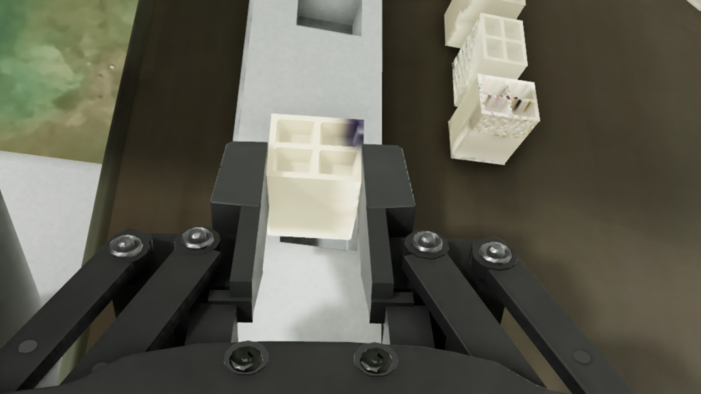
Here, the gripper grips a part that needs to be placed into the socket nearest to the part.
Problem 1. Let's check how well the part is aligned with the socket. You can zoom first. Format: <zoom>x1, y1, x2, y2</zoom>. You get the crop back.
<zoom>110, 110, 370, 370</zoom>
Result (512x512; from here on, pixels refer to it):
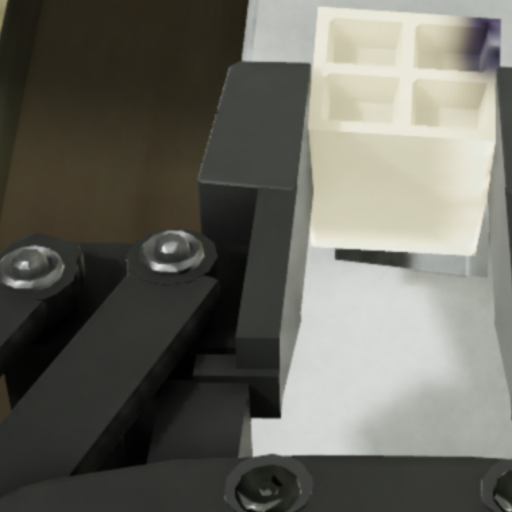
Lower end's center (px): [396, 194]
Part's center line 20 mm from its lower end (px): [404, 95]
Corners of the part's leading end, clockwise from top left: [319, 135], [478, 144], [475, 255], [310, 246]
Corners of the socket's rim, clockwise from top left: [342, 151], [489, 171], [487, 277], [334, 259]
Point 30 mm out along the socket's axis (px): [473, 82]
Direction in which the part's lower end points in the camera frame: [-0.09, 0.49, 0.87]
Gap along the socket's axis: 14 mm
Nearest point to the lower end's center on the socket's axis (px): [439, 158]
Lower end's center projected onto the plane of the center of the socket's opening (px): [374, 248]
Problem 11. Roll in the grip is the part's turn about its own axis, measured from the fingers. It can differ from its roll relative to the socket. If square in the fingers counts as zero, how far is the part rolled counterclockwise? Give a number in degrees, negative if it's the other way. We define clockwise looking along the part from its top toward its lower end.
-1
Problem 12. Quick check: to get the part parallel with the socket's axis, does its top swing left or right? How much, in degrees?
Right, 8 degrees
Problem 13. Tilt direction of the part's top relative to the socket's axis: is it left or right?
Left
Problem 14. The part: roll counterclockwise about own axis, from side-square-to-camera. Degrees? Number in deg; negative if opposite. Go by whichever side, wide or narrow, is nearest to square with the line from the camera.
2
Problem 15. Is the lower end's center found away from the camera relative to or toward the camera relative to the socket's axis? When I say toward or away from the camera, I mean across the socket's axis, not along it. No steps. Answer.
Toward
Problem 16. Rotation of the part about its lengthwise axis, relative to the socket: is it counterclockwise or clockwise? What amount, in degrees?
0 degrees
